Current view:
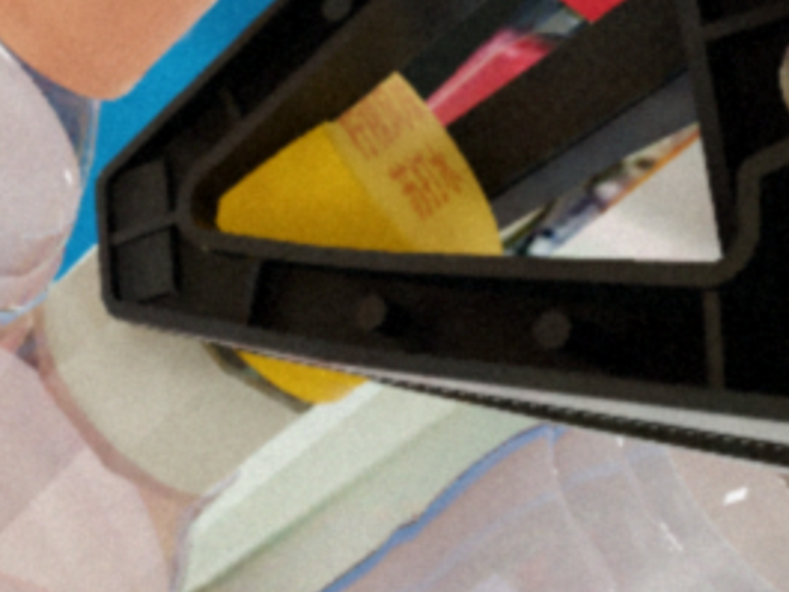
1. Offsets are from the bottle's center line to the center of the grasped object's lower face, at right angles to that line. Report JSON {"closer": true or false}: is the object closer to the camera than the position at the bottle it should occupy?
{"closer": false}
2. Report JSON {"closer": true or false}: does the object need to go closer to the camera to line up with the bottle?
{"closer": true}
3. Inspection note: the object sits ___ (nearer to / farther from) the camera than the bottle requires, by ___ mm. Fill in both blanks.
Farther from, 2.6 mm
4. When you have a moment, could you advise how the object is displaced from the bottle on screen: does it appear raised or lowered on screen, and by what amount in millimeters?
Raised, 2.4 mm
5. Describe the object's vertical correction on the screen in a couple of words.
Move it down
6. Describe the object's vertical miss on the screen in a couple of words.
Too far up
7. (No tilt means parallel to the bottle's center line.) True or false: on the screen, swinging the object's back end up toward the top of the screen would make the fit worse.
False
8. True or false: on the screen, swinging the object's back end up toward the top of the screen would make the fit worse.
False
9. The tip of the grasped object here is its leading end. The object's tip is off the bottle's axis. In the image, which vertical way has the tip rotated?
Up
